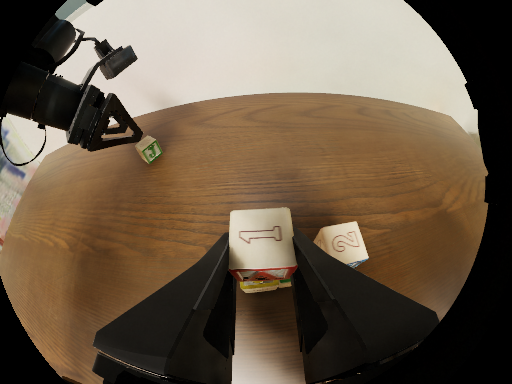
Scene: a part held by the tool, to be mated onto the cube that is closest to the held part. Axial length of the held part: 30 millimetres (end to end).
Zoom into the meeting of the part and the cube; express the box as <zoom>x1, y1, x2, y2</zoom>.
<zoom>220, 210, 320, 310</zoom>
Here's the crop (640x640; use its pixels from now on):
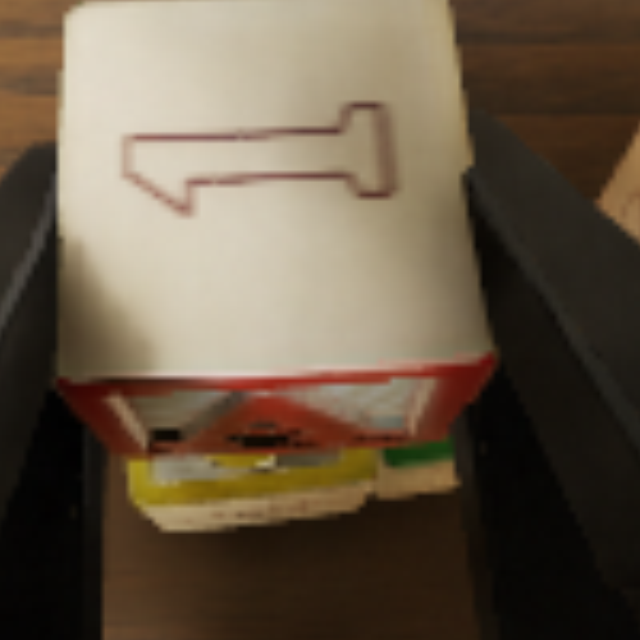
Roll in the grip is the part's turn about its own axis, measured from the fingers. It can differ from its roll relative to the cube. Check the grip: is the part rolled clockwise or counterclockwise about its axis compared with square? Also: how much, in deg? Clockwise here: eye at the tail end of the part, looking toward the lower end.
1° clockwise
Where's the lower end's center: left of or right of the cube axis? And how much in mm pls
4.5 mm right
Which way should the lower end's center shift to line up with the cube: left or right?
Left
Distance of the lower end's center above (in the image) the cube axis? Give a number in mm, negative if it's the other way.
-0.6
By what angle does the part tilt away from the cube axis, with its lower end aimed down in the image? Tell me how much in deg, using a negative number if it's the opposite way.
+1
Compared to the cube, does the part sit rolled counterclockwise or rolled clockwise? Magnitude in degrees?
4° clockwise
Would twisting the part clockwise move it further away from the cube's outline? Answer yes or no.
Yes
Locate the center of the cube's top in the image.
(241, 380)
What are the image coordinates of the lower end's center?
(272, 297)
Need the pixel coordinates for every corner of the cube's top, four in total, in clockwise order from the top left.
(109, 278), (346, 249), (383, 482), (128, 513)
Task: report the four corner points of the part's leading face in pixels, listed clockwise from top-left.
(115, 159), (414, 143), (447, 442), (114, 460)
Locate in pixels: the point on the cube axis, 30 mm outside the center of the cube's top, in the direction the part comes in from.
(228, 315)
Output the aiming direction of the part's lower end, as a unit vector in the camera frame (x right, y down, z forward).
[0.05, 0.61, 0.79]
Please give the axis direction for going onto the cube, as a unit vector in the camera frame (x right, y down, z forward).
[0.05, 0.59, 0.80]
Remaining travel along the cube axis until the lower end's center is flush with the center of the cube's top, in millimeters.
Can't tell exactly when looking along the axis: about 28 to 44 mm. A side view would settle it.
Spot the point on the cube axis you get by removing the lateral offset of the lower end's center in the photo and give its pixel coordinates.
(223, 292)
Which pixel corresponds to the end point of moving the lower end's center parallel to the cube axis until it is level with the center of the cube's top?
(278, 384)
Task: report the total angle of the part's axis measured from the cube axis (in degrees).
1
